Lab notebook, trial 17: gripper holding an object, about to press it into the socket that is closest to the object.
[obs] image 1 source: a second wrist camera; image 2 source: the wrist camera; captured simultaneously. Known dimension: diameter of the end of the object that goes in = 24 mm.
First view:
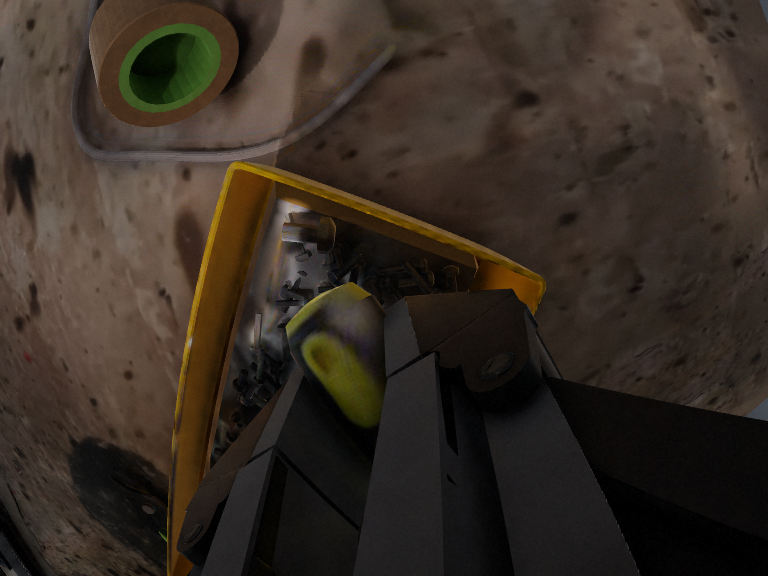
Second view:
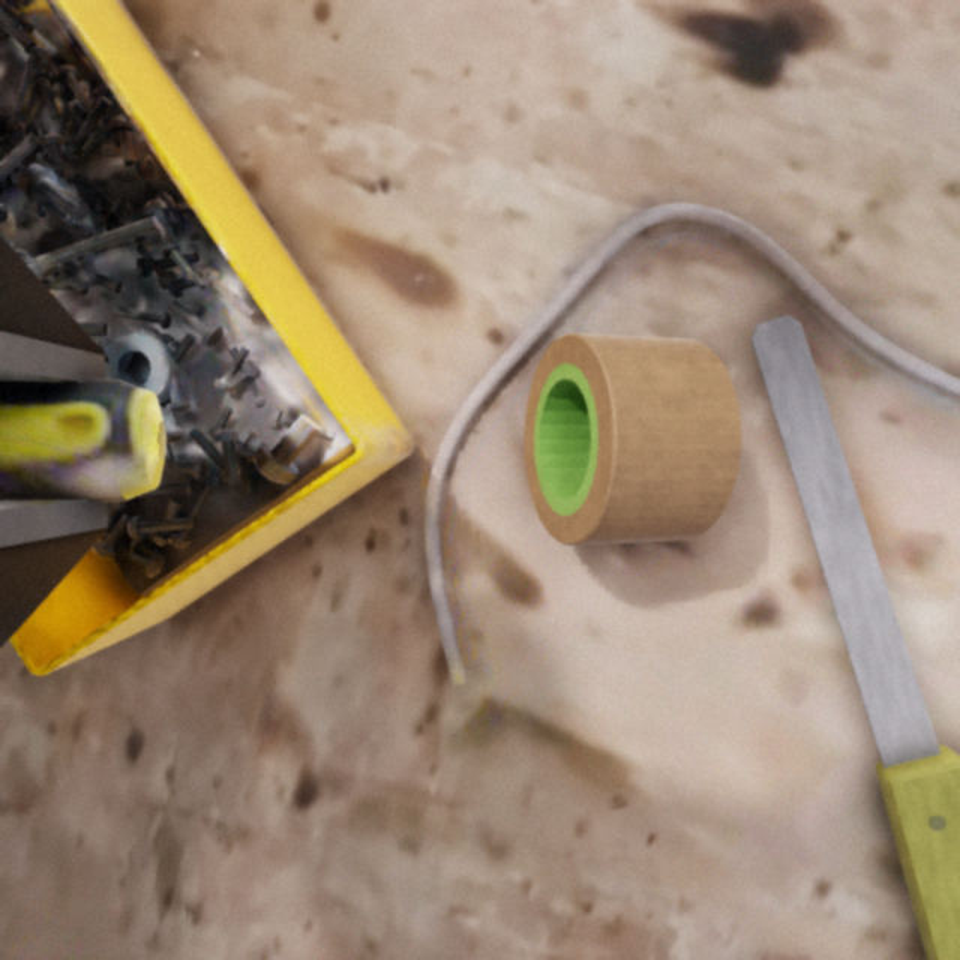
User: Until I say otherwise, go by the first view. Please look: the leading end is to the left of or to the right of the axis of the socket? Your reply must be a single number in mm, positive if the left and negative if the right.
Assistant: -4.0
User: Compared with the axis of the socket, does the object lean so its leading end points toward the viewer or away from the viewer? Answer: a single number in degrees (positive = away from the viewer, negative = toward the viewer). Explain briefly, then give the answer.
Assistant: If it were straight, the object would be seen about 76° from end-on
It's seen about 82° from end-on
Its back end leans 82 - 76 = 6° away from the viewer, so its leading end points toward the viewer
So: -6
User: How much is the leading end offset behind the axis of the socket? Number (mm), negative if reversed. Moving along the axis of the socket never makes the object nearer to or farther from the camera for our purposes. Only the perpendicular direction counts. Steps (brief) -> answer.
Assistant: The first view: leading end at (315, 300), socket at (170, 70)
The second view: leading end at (162, 440), socket at (563, 440)
Let g be the gap along the axis, d the offset away from the first view's camera, and s the offset to the right in the first view
s ≈ 4.0 mm
In the first view it looks 58.5 mm out along the axis: 0.6 g + 0.8 d - 0.02 s = 58.5
In the second view it looks 78.7 mm out along the axis: 0.91 g + 0.4 d + 0.12 s = 78.7
Solving: g = 80.2 mm, d = 13.1 mm
So: 13.1
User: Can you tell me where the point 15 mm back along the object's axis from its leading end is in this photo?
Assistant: (352, 353)
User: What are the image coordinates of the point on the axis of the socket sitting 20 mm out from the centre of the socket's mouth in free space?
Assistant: (189, 108)
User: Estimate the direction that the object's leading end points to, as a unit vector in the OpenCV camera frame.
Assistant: [-0.57, -0.82, 0.06]
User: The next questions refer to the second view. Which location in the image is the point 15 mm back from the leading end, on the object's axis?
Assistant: (79, 441)
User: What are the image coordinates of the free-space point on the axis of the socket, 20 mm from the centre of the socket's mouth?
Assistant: (474, 440)
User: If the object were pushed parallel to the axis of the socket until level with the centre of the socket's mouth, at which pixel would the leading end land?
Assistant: (537, 440)
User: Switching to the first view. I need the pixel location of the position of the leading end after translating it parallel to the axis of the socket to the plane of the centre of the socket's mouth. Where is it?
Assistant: (196, 91)
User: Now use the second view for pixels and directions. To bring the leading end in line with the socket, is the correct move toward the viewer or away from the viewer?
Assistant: Toward
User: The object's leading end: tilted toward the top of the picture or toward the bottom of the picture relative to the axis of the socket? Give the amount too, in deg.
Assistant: 0 degrees
